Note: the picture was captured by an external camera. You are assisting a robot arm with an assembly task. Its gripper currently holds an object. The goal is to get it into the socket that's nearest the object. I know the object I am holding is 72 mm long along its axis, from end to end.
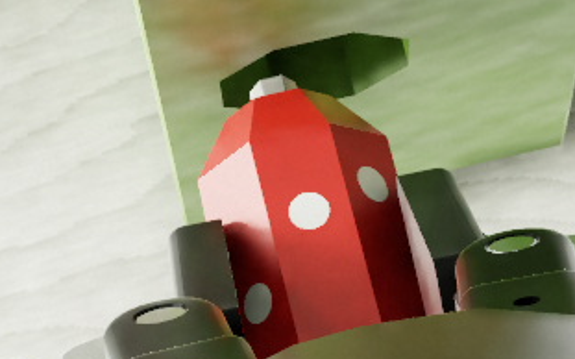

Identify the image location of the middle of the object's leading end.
(272, 86)

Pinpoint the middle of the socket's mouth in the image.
(315, 73)

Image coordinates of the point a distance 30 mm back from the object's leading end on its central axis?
(330, 315)

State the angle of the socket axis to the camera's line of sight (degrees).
71°

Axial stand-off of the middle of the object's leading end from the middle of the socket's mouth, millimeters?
1 mm

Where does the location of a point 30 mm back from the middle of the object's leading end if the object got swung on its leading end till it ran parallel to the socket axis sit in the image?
(330, 329)

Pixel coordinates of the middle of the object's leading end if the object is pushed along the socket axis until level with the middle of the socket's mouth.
(269, 74)

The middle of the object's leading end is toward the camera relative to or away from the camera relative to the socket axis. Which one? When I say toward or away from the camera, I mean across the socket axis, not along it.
Toward

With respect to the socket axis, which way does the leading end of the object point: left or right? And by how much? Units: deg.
Left, 1°

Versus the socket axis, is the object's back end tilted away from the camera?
No

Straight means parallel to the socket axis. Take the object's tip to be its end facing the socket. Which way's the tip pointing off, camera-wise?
Away from the camera.
